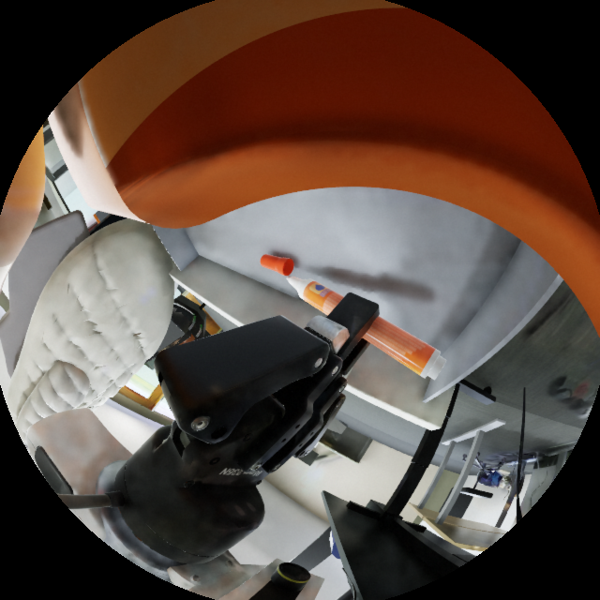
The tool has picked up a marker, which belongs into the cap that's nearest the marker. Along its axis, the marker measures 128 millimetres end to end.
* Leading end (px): (287, 277)
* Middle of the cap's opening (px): (288, 267)
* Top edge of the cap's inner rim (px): (290, 259)
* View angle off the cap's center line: 53 degrees
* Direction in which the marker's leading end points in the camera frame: [-0.63, -0.42, 0.65]
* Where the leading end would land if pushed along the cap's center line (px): (286, 277)
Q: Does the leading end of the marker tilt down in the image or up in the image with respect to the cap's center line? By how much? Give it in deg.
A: Up, 8 degrees
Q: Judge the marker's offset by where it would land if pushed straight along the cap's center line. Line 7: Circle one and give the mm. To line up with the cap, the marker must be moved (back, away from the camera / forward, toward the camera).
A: Forward, toward the camera, 2.1 mm
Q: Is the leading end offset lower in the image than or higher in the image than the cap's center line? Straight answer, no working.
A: Lower
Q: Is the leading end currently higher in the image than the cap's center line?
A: No
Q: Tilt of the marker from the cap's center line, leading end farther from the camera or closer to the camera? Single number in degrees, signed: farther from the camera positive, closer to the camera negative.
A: +12
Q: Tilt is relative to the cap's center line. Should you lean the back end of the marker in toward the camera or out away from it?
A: away
